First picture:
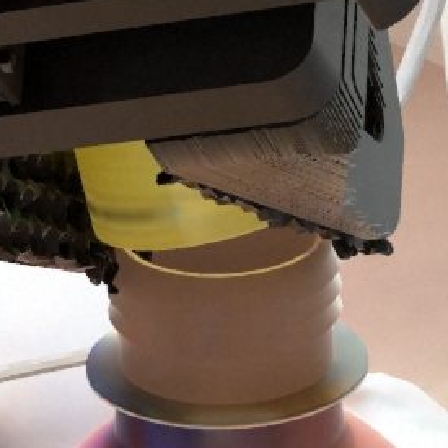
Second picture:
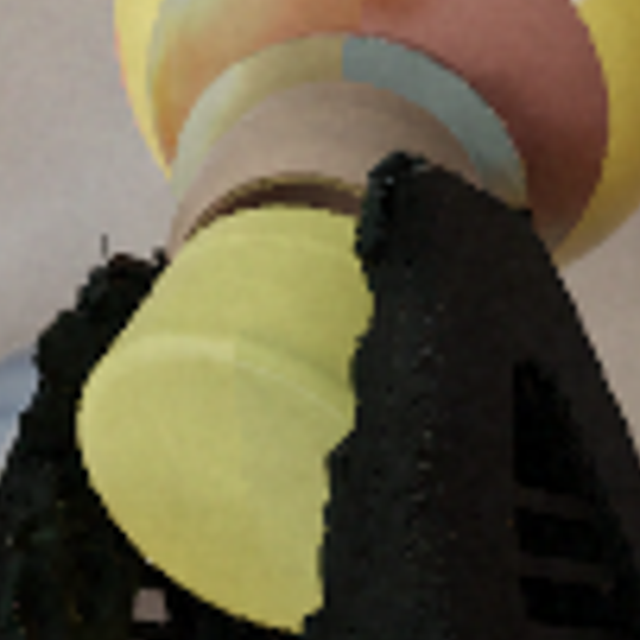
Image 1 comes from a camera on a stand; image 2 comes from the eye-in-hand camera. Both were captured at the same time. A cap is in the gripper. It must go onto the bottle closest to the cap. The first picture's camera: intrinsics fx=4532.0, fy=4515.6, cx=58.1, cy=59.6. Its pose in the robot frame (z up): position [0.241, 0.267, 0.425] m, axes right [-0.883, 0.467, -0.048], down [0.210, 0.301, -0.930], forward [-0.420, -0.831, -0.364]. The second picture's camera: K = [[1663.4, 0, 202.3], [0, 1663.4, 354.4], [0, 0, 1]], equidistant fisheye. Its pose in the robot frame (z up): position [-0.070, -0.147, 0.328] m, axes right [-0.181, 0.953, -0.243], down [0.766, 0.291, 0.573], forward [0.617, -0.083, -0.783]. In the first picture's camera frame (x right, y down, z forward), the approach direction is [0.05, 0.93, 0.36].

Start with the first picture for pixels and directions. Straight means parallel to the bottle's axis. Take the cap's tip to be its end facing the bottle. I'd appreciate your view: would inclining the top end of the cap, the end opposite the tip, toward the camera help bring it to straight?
Yes
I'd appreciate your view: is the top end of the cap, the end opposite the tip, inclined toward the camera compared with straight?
No
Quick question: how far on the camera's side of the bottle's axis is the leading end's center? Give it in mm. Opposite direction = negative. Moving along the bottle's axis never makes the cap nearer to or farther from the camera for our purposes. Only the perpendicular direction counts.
3.4
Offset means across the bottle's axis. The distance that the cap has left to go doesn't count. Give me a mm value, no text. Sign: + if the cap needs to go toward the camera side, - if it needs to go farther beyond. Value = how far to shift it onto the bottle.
-3.4
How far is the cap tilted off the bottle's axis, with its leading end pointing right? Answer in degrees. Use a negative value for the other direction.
12.5
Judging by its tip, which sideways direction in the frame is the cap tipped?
Right
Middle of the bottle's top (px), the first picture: (222, 235)
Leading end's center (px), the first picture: (224, 199)
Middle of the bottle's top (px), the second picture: (314, 298)
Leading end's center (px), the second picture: (335, 362)
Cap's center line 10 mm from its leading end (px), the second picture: (284, 443)
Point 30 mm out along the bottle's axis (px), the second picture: (230, 536)
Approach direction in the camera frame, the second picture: [0.24, -0.57, 0.78]
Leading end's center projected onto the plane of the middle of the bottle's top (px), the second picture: (347, 321)
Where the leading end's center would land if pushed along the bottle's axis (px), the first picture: (226, 246)
